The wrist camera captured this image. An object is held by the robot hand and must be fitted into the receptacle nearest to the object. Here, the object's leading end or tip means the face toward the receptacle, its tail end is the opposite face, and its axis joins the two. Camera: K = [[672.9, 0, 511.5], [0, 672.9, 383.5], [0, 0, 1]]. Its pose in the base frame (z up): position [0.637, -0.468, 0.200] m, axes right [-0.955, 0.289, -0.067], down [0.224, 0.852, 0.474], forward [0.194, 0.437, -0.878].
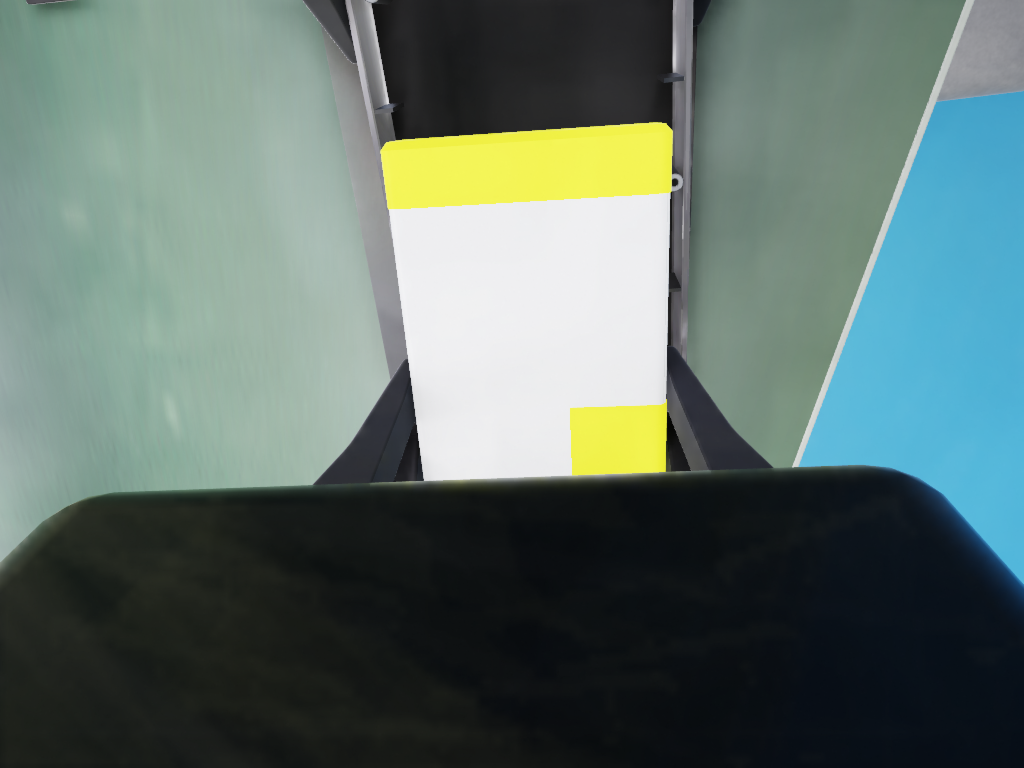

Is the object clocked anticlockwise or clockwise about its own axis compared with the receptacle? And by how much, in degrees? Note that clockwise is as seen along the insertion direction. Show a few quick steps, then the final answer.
Across its leading end, its midline runs from [426, 366] to [656, 357]
Matched to the receptacle, that would run from [427, 370] to [656, 354]
So it's rolled about 2° clockwise
So: 2° clockwise
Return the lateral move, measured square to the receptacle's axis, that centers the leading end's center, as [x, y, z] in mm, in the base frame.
[-1.7, -6.1, 0.0]
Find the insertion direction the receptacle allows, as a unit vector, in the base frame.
[0.00, 0.00, -1.00]
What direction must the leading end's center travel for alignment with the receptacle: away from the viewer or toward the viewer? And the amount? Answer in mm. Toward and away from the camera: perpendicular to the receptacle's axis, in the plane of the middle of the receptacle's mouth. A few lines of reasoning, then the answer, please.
Leading end at [539, 362], receptacle at [543, 295]
Gap along the axis ≈ 29.0 mm
Pushed straight in, it lands at [543, 316]
Its miss has a component of 21.0 px away from the viewer
Scale that way ≈ 3.34 px/mm
Offset = 21.0 / 3.34 = 6.3 mm
So: 6.3 mm toward
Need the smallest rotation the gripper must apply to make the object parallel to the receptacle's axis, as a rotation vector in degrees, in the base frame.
[-6, 2, 0]
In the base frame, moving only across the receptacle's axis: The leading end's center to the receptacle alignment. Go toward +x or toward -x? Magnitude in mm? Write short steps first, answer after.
Move to the right ≈ -0.4 mm, along [-0.94, 0.33, 0.00]
Move away from the viewer ≈ -6.3 mm, along [0.33, 0.94, 0.00]
x: -0.4 × -0.94 + -6.3 × 0.33 = -1.7 mm
So: 1.7 mm -x
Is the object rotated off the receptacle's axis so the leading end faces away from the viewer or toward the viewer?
Away
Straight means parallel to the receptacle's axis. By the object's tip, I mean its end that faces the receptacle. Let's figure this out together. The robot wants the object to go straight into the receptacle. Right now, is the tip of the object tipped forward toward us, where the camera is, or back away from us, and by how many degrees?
Back away from us, 6 degrees.
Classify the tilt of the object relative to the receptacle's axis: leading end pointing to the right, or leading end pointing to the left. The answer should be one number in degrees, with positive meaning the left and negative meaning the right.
0
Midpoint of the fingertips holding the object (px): [538, 366]
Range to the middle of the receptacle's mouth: 18.9 cm
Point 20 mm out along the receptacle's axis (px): [541, 323]
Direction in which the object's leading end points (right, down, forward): [0.07, -0.37, 0.93]
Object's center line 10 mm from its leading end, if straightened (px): [538, 381]
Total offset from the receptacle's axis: 6.3 mm
